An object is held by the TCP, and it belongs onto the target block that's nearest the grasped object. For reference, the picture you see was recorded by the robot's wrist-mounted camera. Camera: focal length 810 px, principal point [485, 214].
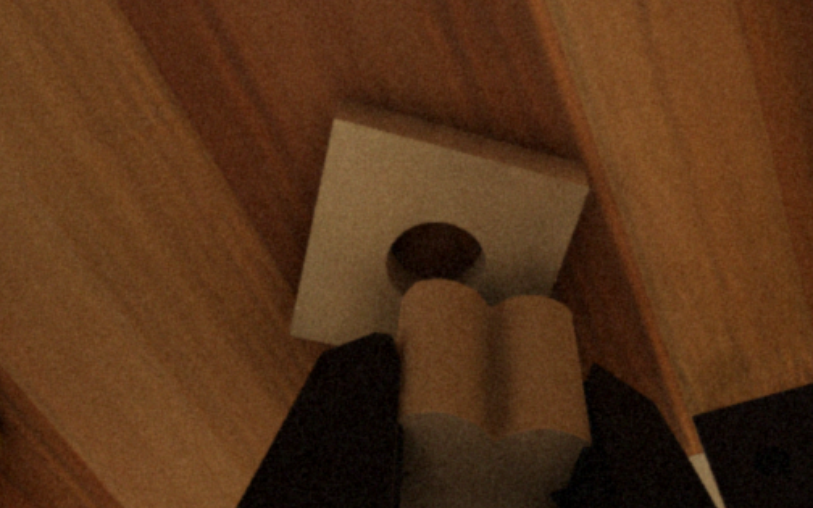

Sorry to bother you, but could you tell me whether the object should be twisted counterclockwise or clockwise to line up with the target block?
Clockwise
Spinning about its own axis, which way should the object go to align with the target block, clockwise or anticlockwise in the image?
It should go clockwise.
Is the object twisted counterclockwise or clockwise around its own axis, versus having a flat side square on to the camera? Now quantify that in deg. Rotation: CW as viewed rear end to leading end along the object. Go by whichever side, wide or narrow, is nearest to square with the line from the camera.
clockwise, 13°
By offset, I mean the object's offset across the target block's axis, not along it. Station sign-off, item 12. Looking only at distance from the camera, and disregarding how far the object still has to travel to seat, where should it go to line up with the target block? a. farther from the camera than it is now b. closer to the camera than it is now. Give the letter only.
b
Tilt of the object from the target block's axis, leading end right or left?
right
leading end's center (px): [477, 347]
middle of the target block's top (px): [433, 266]
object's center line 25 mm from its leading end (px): [479, 477]
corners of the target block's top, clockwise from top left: [333, 118], [596, 182], [516, 387], [286, 341]
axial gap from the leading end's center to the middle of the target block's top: 15.4 mm
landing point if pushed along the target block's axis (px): [474, 292]
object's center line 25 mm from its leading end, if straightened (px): [484, 466]
